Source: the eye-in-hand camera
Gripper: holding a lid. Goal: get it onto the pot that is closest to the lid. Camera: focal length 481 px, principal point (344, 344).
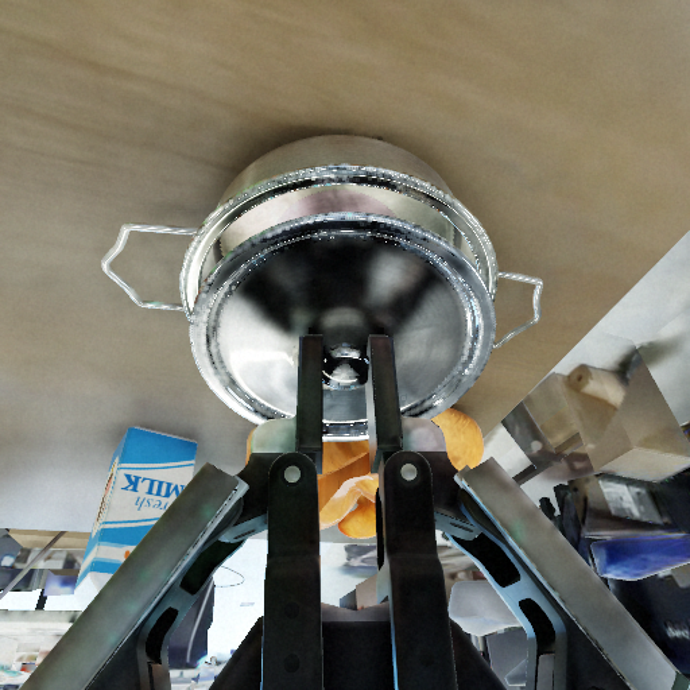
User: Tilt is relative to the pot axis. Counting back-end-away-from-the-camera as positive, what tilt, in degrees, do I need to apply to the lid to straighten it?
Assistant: 7.7 degrees
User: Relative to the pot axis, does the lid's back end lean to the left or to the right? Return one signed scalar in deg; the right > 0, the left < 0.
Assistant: -0.1
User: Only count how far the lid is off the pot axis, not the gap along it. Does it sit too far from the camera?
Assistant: Yes.
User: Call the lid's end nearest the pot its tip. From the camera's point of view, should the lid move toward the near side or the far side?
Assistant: Toward the near side.
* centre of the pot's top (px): (340, 309)
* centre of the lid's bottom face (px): (343, 345)
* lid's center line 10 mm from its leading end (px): (344, 366)
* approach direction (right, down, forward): [-0.04, -0.77, 0.64]
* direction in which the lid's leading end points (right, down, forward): [-0.04, -0.68, 0.73]
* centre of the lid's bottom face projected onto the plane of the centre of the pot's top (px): (343, 330)
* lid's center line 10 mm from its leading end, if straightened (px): (345, 369)
